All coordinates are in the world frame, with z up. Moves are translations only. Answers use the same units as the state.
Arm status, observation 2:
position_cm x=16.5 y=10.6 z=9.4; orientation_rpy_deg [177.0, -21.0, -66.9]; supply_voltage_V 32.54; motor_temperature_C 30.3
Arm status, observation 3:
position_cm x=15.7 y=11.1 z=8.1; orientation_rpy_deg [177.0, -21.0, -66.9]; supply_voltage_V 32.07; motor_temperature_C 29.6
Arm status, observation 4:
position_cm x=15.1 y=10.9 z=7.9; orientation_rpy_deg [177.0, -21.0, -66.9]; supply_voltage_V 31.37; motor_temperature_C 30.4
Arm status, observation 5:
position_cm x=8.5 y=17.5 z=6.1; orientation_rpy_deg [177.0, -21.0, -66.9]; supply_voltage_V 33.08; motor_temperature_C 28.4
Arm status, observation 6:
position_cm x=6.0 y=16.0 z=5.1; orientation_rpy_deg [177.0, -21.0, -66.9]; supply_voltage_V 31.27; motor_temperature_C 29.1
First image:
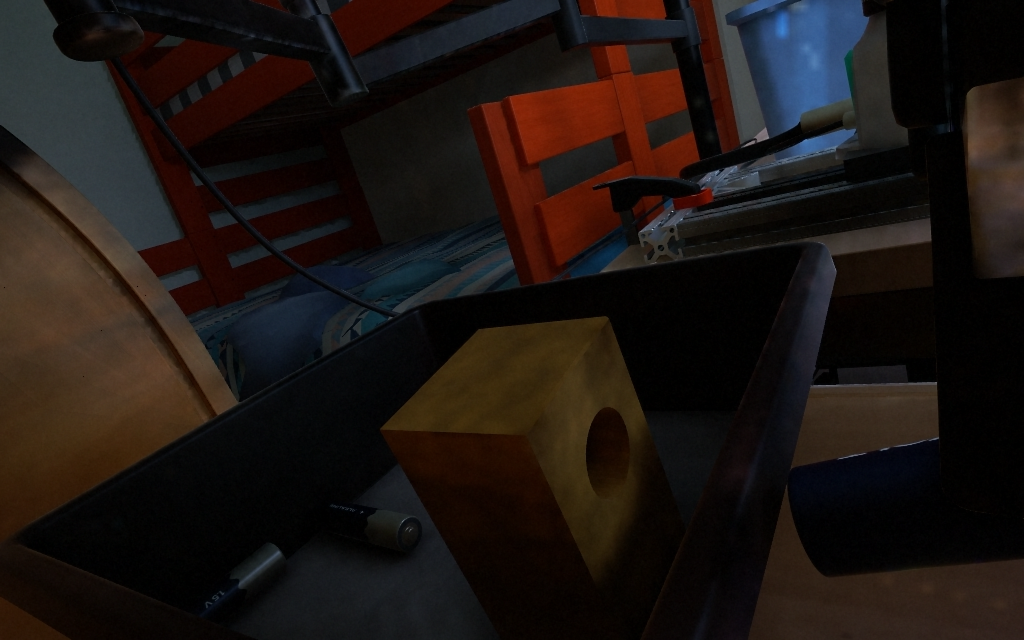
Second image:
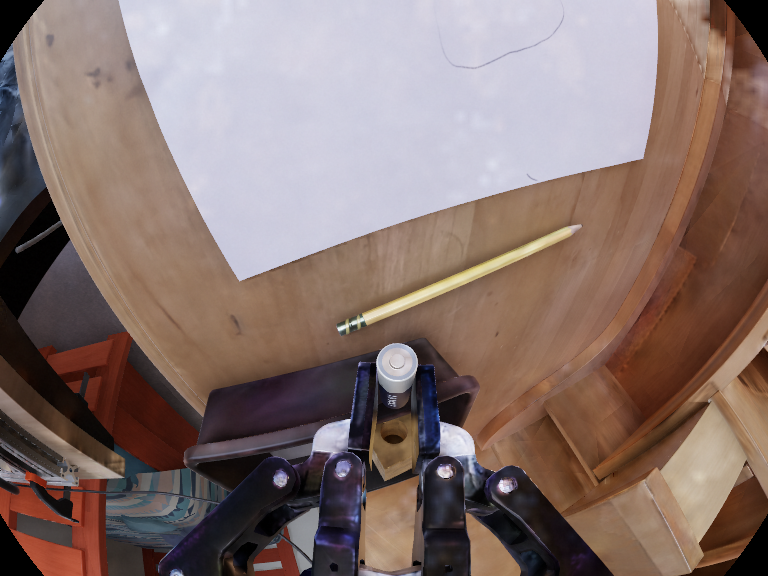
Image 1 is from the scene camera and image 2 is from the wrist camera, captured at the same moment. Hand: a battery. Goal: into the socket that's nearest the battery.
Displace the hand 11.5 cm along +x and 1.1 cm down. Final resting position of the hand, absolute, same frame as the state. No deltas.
x=17.5 y=16.0 z=4.0
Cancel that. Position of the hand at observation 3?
x=15.7 y=11.1 z=8.1
